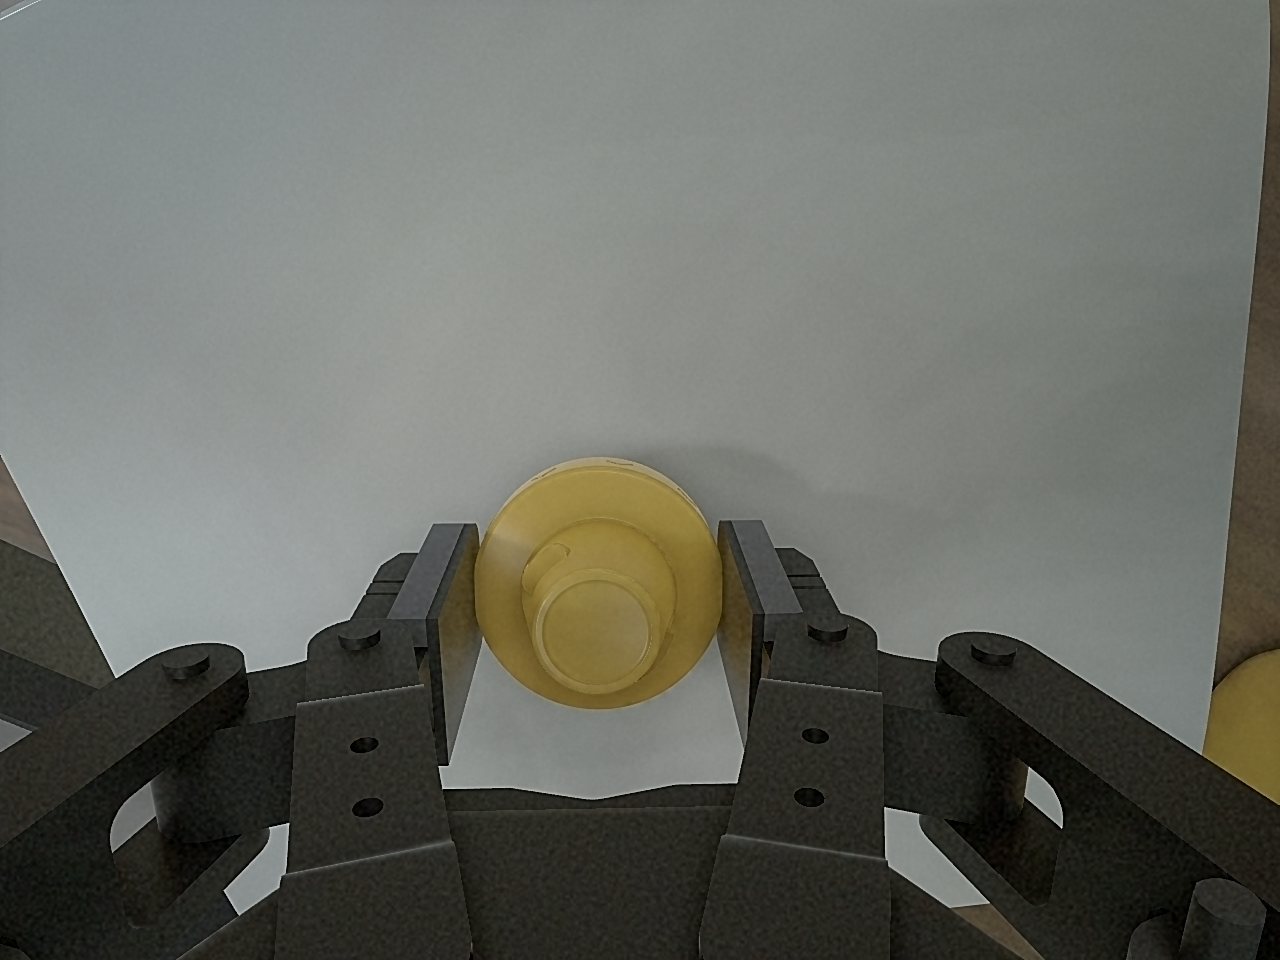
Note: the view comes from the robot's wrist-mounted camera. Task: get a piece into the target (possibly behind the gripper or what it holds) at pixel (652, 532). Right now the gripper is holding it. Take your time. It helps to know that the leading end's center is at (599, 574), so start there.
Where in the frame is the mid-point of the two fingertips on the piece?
(598, 588)
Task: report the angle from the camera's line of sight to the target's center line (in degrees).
28
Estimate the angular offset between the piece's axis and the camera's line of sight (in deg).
15
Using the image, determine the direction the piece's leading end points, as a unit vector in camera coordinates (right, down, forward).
[-0.03, -0.16, 0.99]
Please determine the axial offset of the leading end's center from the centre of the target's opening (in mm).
11.7
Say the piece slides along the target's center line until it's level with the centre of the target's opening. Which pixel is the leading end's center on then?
(600, 541)
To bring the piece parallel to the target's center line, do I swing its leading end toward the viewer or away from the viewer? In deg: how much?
16° toward
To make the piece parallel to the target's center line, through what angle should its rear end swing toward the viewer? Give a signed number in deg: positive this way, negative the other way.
-16
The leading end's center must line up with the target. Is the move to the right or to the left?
right
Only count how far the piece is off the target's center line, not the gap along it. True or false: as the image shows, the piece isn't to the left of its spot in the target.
False
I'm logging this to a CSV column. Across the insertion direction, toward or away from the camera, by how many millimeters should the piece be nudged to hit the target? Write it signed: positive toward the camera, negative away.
1.4
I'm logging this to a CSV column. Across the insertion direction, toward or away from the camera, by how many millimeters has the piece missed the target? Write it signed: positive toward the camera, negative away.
-1.4
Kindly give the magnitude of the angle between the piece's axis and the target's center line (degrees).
16
